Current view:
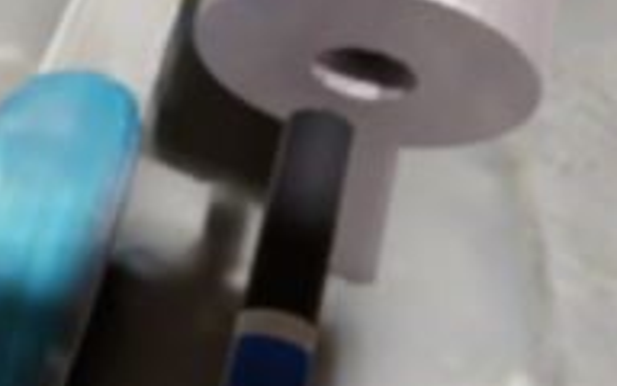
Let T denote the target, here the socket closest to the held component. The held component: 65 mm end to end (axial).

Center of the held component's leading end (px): (323, 117)
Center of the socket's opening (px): (363, 74)
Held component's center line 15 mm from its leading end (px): (295, 244)
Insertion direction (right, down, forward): [0.21, -0.89, 0.41]
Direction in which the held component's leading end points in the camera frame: [0.20, -0.82, 0.53]
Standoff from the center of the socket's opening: 2.6 mm
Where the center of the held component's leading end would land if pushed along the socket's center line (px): (327, 95)

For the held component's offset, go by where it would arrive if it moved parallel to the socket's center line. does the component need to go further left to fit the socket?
no

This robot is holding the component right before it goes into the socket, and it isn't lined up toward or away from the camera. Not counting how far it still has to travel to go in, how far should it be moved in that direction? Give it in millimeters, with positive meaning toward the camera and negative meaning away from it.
+6.5 mm

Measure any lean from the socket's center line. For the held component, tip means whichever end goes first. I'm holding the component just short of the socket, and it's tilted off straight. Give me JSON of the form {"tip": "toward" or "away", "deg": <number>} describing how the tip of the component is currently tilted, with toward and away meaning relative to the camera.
{"tip": "away", "deg": 8}

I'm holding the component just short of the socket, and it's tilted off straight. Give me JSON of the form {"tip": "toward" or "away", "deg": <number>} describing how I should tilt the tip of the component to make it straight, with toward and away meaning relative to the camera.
{"tip": "toward", "deg": 8}
